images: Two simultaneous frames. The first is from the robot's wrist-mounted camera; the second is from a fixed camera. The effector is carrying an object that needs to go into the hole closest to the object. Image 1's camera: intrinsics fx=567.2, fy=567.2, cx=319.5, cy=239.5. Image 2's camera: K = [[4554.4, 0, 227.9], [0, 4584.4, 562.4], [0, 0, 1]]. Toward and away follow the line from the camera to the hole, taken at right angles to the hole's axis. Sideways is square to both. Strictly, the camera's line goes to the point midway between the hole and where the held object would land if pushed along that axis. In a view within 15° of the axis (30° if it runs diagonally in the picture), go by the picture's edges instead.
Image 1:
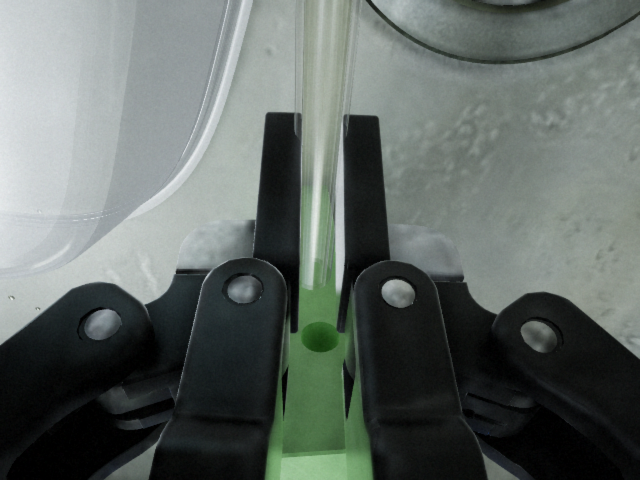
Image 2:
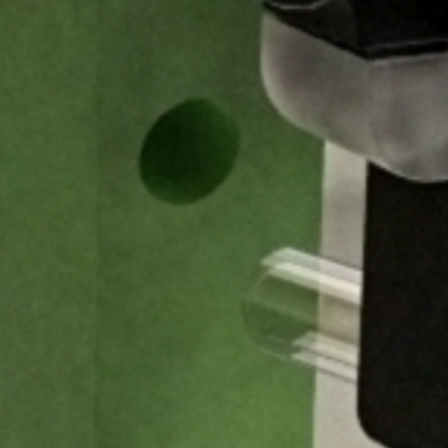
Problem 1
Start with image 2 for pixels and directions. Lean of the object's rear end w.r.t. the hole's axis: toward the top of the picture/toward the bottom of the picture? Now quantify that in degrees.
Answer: 11° up

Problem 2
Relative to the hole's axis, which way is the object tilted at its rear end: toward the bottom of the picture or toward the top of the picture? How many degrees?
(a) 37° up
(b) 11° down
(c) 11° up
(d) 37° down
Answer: c

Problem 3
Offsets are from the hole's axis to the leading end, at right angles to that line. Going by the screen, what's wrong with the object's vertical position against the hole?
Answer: It's low

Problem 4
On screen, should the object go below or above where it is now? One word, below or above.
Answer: above

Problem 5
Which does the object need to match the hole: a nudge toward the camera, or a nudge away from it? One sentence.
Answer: It needs a nudge toward the camera.

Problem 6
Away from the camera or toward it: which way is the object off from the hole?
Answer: away

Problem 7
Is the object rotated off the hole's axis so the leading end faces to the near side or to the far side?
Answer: far side

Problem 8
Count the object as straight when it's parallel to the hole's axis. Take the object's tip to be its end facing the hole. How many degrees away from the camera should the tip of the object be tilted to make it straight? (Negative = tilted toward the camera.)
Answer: -11°

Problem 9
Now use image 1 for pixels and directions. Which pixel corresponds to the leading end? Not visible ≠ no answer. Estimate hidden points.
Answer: [312, 273]

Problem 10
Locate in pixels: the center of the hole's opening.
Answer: [320, 336]

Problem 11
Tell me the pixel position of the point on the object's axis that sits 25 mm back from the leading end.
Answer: [315, 216]

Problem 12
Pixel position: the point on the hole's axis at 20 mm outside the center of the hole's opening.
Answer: [323, 283]

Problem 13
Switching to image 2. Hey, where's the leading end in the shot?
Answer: [287, 301]

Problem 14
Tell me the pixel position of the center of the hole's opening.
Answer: [189, 152]

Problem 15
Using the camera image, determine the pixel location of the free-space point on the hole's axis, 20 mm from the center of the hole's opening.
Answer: [299, 244]

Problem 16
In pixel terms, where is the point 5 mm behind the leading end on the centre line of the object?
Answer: [316, 311]

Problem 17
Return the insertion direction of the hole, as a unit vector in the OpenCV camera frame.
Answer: [-0.49, -0.47, 0.74]

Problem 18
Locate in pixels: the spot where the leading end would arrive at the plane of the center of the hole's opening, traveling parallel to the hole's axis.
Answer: [205, 231]

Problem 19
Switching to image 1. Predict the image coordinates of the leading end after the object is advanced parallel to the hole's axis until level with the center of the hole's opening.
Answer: [310, 313]

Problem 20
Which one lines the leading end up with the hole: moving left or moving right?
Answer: right
